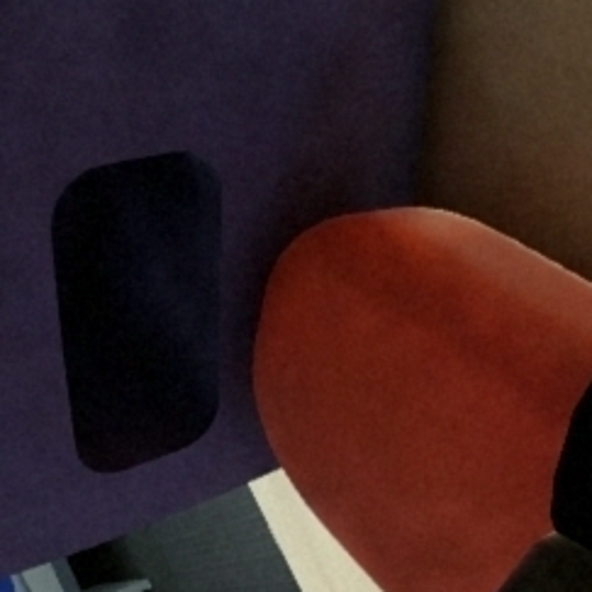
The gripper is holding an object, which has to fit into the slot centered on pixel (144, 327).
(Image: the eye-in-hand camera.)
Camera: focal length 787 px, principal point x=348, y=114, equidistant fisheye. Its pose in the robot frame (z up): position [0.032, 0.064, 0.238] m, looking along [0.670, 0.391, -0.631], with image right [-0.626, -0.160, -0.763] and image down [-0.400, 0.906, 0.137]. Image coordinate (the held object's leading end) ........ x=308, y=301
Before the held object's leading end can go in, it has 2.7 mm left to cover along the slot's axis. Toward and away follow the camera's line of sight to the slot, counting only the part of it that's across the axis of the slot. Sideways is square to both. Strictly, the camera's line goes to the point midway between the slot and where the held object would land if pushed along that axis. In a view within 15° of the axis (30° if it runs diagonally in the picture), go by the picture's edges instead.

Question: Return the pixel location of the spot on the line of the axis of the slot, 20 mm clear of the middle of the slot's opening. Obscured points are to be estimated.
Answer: x=240, y=427

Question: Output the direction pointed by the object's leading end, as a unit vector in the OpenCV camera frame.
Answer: [-0.60, -0.36, 0.71]

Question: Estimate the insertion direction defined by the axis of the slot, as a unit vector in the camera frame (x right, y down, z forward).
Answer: [-0.64, -0.29, 0.71]

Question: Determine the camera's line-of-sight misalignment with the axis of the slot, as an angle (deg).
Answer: 41.5°

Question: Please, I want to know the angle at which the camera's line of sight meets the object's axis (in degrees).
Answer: 50.3°

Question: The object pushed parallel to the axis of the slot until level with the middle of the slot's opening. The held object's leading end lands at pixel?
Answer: x=296, y=292

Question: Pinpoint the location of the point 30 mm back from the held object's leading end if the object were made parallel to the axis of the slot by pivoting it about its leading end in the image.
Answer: x=486, y=427

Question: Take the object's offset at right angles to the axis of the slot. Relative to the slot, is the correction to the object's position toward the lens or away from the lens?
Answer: Toward the lens

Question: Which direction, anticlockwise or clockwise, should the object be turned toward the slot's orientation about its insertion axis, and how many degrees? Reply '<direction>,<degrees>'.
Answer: anticlockwise,6.7

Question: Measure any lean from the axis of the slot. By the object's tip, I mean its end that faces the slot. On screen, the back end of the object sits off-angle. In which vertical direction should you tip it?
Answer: Up

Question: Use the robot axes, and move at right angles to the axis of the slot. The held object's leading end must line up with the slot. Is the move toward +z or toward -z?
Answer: +z

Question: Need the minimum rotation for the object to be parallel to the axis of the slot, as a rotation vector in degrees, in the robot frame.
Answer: [0, -2, 4]

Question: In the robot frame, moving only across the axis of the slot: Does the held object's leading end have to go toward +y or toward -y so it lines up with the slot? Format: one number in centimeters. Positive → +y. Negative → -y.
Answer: -0.17

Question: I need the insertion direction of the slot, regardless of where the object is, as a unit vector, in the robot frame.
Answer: [0.99, 0.12, 0.00]

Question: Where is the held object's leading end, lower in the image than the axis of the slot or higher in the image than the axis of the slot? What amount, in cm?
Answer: Higher, 1.55 cm

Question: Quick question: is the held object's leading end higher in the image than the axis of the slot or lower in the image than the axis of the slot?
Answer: Higher
